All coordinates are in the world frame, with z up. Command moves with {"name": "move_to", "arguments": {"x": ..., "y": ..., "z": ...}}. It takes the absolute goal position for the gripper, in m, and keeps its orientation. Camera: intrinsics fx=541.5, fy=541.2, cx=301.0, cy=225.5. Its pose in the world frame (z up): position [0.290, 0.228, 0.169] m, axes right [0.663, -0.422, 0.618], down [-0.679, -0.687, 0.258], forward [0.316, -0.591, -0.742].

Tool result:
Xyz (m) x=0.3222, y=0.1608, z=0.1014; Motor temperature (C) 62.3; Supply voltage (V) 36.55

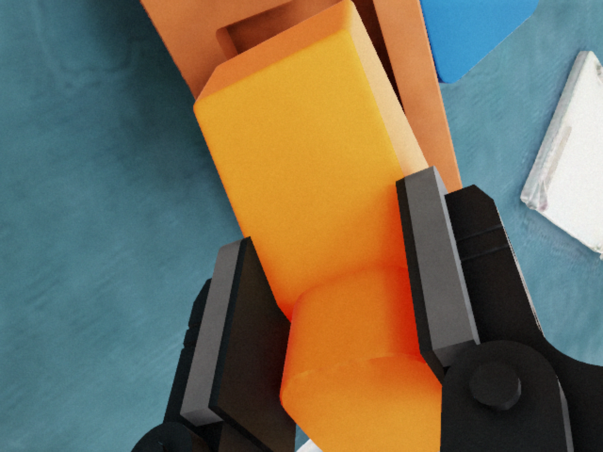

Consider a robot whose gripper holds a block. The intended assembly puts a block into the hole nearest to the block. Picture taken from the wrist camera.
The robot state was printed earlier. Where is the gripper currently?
x=0.3222, y=0.1608, z=0.1014

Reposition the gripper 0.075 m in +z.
{"name": "move_to", "arguments": {"x": 0.3222, "y": 0.1608, "z": 0.1764}}

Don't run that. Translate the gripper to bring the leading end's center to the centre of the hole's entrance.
{"name": "move_to", "arguments": {"x": 0.3296, "y": 0.1615, "z": 0.0908}}

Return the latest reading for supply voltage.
36.55 V
